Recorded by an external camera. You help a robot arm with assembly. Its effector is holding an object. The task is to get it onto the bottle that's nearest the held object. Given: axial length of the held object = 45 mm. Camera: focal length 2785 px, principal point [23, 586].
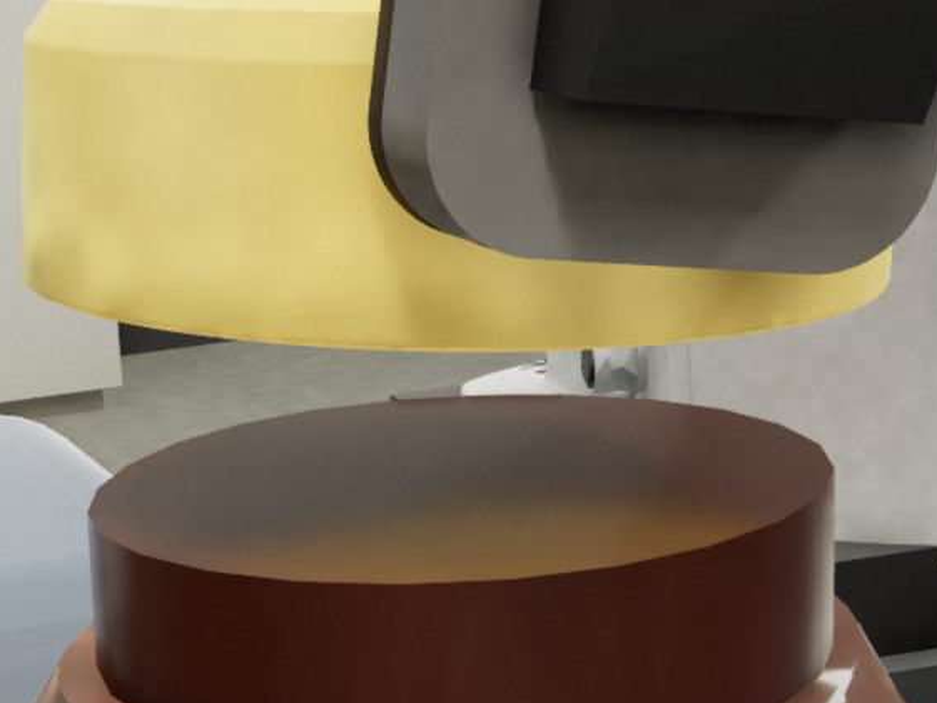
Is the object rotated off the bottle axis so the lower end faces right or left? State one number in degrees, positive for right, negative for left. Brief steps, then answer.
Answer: Lower end at [444, 283]
10 mm back along its center line: [445, 78]
If it were straight, that would be at [435, 79]
The difference has a component of 10.2 px right
At about 20.93 px/mm, that's 10.2 / 20.93 = 0.5 mm
Its upper end leans asin(0.5 / 10) = 3° that way, so its lower end points left
=> -3
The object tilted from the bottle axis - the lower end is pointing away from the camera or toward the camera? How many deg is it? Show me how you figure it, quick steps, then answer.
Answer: Lower end at [444, 283]
10 mm back along its center line: [445, 78]
If it were straight, that would be at [435, 79]
The difference has a component of 0.2 px away from the camera
At about 2.14 px/mm, that's 0.2 / 2.14 = 0.1 mm
Its upper end leans asin(0.1 / 10) = 1° that way, so its lower end points toward the camera
=> 1° toward
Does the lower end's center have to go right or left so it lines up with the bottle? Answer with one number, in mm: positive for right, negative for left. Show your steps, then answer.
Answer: Lower end at [444, 283], bottle at [449, 473]
Gap along the axis ≈ 9.6 mm
Pushed straight on, it lands at [454, 471]
Its miss has a component of 4.3 px right
Scale that way ≈ 20.16 px/mm
Offset = 4.3 / 20.16 = 0.2 mm
=> -0.2
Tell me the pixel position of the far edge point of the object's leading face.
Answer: [441, 221]
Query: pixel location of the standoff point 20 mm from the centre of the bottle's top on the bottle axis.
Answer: [430, 71]
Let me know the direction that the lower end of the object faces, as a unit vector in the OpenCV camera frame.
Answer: [0.04, 0.96, 0.27]
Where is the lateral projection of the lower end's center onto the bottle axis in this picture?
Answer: [440, 285]
